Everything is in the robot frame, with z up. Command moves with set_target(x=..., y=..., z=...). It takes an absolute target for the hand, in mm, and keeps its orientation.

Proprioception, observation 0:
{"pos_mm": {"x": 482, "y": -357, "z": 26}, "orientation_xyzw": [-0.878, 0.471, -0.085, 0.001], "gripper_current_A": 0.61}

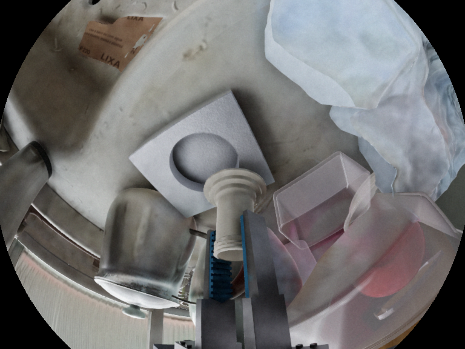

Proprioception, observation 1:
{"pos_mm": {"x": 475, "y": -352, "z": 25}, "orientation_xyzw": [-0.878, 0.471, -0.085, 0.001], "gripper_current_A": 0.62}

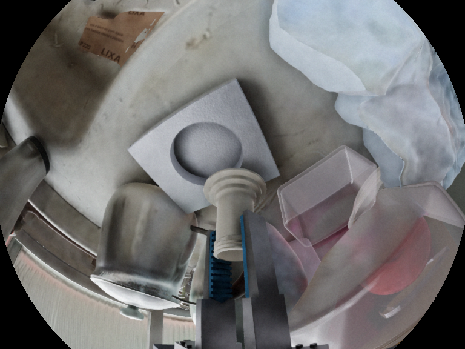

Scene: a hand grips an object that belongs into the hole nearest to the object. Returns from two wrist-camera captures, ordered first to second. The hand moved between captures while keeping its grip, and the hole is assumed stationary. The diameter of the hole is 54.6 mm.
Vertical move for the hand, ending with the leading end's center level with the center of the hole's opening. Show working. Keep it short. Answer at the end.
Now at {"x": 475, "y": -352, "z": 25}
Move by {"x": 0, "y": 0, "z": -6}
x: 475 + 0 = 475
y: -352 + 0 = -352
z: 25 - 6 = 19
=> set_target(x=475, y=-352, z=19)

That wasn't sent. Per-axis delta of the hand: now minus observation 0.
{"x": -7, "y": 5, "z": -1}

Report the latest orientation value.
[-0.878, 0.471, -0.085, 0.001]

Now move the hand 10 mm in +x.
set_target(x=485, y=-352, z=25)
